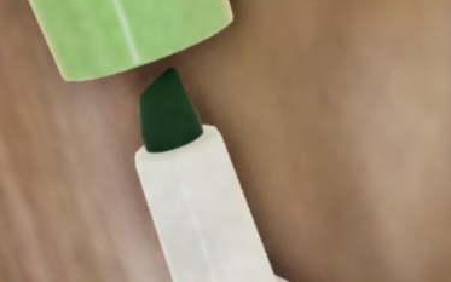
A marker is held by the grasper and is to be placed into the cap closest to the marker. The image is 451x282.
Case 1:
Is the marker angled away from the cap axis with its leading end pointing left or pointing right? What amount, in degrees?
Right, 1 deg
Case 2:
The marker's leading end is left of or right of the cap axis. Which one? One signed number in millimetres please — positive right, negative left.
0
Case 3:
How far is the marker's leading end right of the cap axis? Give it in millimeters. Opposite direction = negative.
0
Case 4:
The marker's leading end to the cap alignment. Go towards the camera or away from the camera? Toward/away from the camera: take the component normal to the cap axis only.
Away
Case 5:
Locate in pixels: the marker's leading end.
[158, 69]
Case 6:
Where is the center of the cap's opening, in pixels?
[148, 47]
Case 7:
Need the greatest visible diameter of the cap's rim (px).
155 px
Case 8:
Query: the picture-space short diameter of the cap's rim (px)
22 px
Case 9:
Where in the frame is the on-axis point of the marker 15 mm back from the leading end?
[212, 224]
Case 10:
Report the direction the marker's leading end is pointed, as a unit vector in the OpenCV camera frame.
[-0.31, -0.92, -0.24]
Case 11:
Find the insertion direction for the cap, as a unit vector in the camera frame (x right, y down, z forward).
[-0.33, -0.91, -0.24]
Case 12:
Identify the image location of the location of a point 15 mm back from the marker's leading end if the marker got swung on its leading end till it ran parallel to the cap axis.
[214, 223]
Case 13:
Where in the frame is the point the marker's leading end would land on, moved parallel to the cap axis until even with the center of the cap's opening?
[151, 49]
